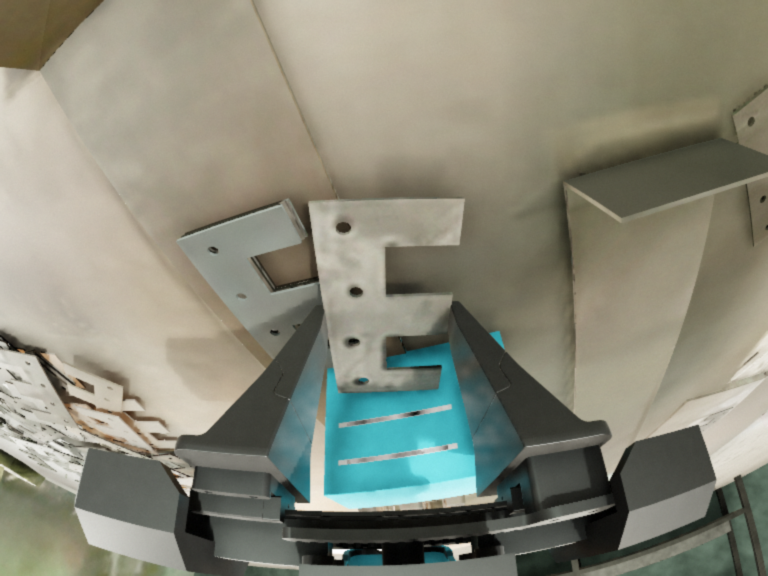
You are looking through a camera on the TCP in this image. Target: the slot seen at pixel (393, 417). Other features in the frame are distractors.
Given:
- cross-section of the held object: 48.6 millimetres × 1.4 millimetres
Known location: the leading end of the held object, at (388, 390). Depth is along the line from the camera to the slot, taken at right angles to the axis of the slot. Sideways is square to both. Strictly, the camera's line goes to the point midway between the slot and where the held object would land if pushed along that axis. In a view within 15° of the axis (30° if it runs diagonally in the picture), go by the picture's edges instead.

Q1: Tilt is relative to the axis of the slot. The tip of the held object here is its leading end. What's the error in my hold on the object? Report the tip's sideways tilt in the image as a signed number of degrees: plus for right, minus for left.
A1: -17°
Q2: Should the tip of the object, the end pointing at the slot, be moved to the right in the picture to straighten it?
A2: Yes
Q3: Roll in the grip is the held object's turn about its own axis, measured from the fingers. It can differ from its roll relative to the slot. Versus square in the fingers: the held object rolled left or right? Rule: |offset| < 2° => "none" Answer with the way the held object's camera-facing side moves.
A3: none
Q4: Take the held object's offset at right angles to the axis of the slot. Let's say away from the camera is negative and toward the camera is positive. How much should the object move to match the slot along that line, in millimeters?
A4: +8 mm
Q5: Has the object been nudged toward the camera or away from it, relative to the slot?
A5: Away from it
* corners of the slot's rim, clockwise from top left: (346, 422), (442, 406), (442, 410), (346, 426)
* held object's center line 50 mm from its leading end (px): (387, 318)
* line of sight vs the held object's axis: 34°
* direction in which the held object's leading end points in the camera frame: [0.01, 0.76, 0.65]
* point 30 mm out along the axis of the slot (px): (375, 390)
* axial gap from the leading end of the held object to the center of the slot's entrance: 11 mm
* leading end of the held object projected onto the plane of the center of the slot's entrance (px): (394, 400)
